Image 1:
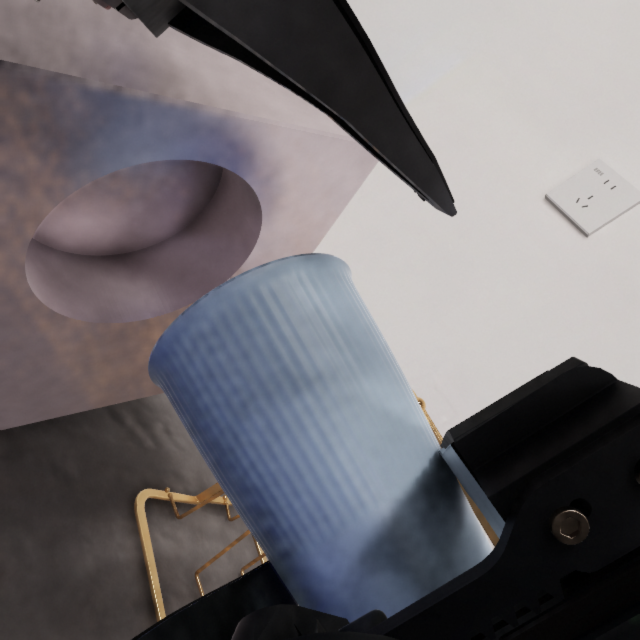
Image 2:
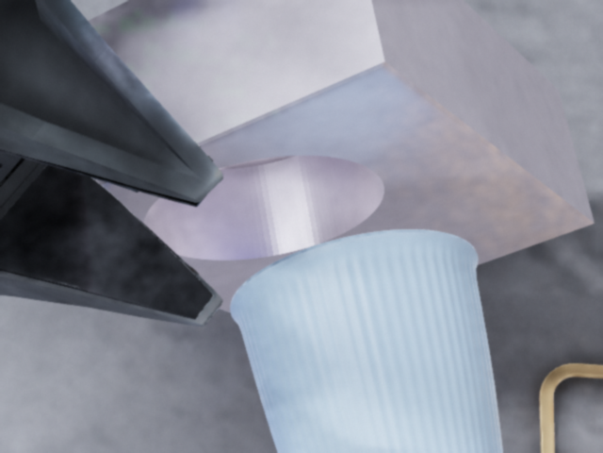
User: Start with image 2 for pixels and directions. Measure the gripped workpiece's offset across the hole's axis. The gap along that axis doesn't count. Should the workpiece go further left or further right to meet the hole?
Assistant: left

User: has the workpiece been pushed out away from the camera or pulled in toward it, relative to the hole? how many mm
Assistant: pulled in toward the camera, 9.8 mm

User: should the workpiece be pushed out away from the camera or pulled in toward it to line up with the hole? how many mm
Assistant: pushed out away from the camera, 9.8 mm

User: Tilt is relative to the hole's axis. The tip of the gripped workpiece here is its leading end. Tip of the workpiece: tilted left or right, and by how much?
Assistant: Left by 2°

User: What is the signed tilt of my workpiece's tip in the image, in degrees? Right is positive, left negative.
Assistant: -2°
